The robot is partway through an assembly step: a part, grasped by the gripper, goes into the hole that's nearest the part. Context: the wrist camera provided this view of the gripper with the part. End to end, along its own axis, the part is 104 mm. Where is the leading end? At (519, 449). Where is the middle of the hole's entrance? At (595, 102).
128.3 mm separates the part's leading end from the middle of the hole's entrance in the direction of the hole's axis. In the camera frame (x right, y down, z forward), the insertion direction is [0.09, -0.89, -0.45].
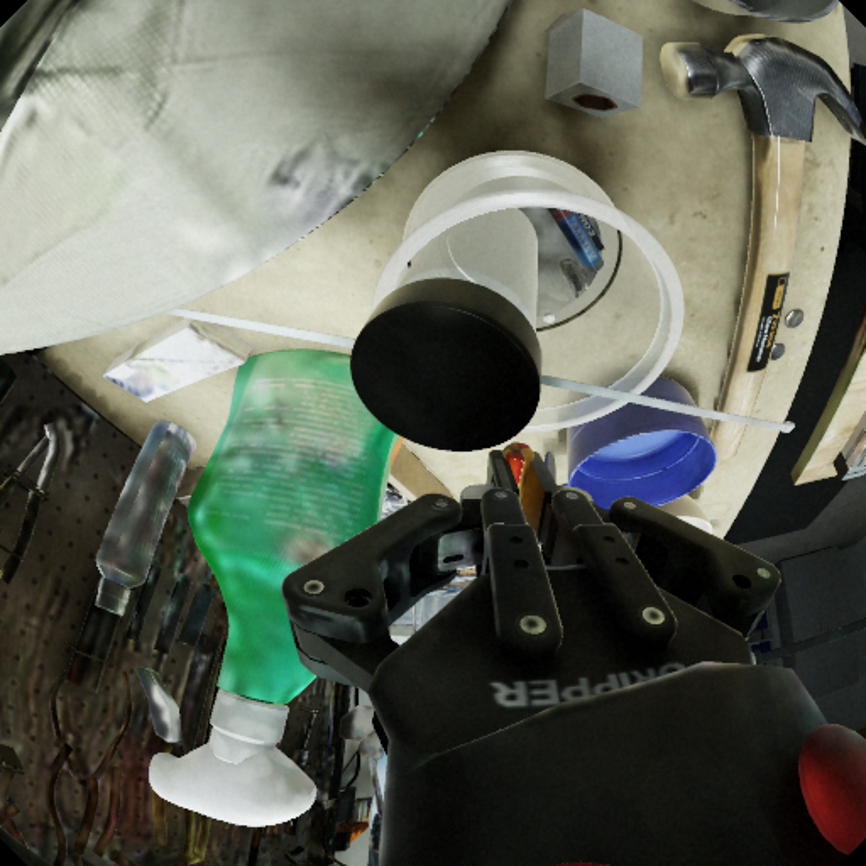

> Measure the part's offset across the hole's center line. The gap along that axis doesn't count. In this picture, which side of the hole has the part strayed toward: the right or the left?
It has strayed toward the left.
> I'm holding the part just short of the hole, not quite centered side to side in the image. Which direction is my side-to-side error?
Leftward.
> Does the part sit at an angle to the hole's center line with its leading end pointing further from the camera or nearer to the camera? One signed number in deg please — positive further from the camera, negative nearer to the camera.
-8
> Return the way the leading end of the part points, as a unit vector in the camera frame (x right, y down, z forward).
[0.04, -0.82, -0.57]
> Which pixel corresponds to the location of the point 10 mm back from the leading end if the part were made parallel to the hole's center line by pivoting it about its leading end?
(514, 471)
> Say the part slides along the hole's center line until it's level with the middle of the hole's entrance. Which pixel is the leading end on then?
(573, 99)
